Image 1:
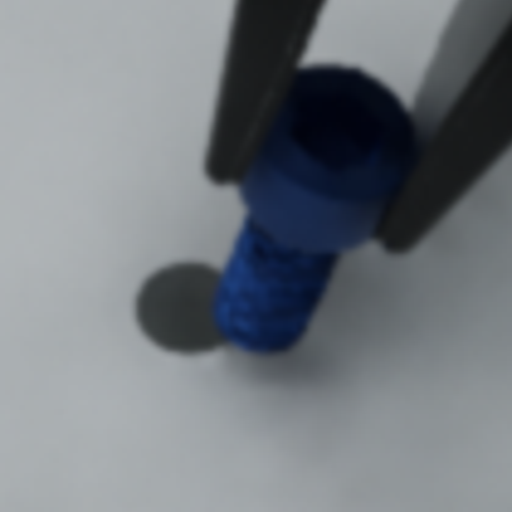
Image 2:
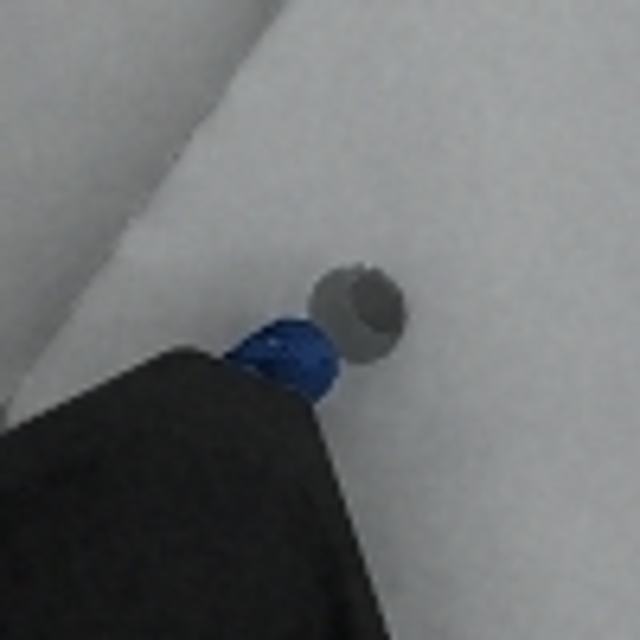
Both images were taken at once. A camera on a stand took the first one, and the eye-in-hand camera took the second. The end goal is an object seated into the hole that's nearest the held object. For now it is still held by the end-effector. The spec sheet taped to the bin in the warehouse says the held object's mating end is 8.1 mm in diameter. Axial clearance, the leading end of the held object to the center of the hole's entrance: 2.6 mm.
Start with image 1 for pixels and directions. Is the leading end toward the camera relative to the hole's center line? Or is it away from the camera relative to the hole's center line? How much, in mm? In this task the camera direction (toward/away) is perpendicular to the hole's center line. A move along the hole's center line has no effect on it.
toward, 2.2 mm
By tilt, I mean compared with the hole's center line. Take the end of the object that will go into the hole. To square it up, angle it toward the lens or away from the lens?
Toward the lens
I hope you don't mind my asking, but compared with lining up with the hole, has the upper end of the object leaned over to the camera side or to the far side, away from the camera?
Camera side
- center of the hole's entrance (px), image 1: (189, 307)
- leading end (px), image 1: (259, 315)
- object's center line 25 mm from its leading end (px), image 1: (328, 153)
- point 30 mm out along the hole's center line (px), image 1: (195, 93)
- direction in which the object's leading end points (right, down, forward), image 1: [-0.23, 0.56, 0.79]
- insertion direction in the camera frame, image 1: [-0.05, 0.61, 0.79]
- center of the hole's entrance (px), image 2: (356, 314)
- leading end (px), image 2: (296, 358)
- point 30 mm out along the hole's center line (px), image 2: (243, 386)
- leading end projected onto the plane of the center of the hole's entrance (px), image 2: (305, 353)
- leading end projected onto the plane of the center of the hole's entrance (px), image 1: (258, 332)
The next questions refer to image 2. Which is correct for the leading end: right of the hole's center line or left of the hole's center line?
left
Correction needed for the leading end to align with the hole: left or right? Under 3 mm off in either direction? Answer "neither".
right
